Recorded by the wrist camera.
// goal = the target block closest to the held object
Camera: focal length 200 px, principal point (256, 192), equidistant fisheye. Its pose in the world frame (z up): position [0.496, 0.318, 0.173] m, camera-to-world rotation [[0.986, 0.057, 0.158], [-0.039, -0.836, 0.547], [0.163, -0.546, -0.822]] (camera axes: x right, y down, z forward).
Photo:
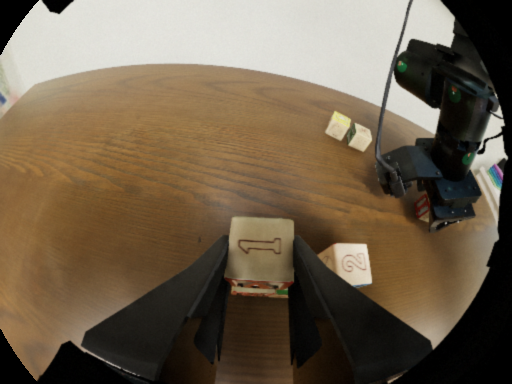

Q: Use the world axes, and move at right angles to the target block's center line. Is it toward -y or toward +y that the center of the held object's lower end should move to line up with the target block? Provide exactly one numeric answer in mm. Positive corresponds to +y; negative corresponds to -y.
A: -0.1

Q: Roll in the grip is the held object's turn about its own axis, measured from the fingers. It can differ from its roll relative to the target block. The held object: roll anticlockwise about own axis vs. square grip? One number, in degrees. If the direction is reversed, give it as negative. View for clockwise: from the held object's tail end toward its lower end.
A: -2

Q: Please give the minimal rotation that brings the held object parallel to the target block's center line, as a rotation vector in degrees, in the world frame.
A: [0, 10, 0]

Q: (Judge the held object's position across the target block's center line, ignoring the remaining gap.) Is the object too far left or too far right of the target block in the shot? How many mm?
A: Left, 2.3 mm

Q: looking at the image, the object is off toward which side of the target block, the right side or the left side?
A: the left side

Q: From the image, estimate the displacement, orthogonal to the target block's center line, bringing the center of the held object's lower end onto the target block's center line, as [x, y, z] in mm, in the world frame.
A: [2.3, -0.1, 0.0]

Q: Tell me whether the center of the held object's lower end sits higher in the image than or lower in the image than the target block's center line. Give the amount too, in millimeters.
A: 0.0 mm

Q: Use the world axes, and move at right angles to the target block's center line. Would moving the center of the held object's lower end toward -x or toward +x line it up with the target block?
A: +x

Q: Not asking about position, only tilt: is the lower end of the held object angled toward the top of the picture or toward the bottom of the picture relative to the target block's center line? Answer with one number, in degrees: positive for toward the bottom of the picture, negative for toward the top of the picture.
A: 0

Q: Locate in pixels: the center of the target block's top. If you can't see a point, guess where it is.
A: (255, 272)

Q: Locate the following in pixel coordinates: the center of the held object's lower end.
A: (260, 263)

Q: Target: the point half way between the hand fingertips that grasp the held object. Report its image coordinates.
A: (260, 243)

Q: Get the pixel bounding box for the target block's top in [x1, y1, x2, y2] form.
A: [233, 250, 275, 294]

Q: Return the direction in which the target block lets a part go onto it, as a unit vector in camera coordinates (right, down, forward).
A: [-0.16, 0.55, 0.82]

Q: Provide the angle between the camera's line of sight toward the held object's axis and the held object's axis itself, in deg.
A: 13 deg

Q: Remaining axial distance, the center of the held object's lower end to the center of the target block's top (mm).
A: Hard to tell when looking along the axis: roughly 24 to 39 mm. A look from the side would settle it.

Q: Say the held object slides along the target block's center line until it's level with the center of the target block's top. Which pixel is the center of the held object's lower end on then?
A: (252, 272)
